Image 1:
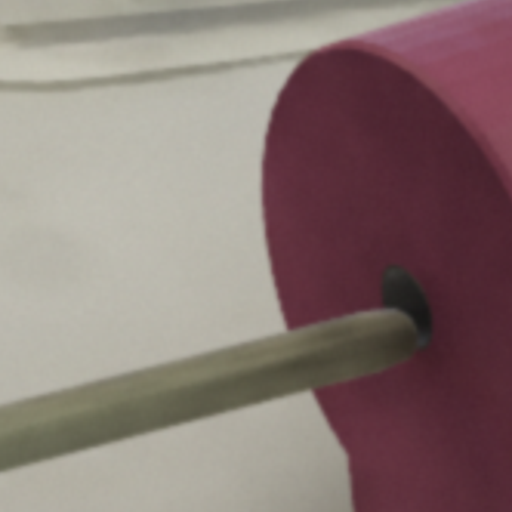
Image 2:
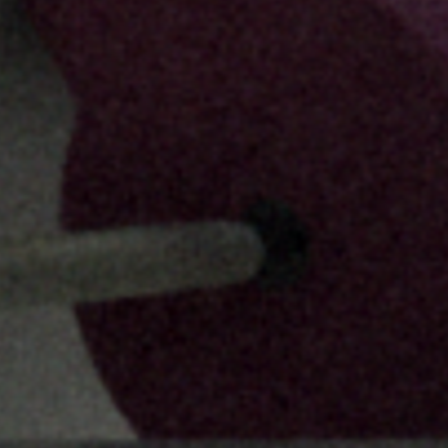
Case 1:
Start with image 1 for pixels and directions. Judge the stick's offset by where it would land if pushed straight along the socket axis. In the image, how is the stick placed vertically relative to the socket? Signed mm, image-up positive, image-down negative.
-1.7 mm
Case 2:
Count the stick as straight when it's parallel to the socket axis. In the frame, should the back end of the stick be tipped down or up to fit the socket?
down
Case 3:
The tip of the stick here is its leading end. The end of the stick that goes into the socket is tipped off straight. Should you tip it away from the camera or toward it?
away
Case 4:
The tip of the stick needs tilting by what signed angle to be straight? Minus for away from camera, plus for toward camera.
-3°
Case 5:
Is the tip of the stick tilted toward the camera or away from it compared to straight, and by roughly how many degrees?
Toward the camera, 3°
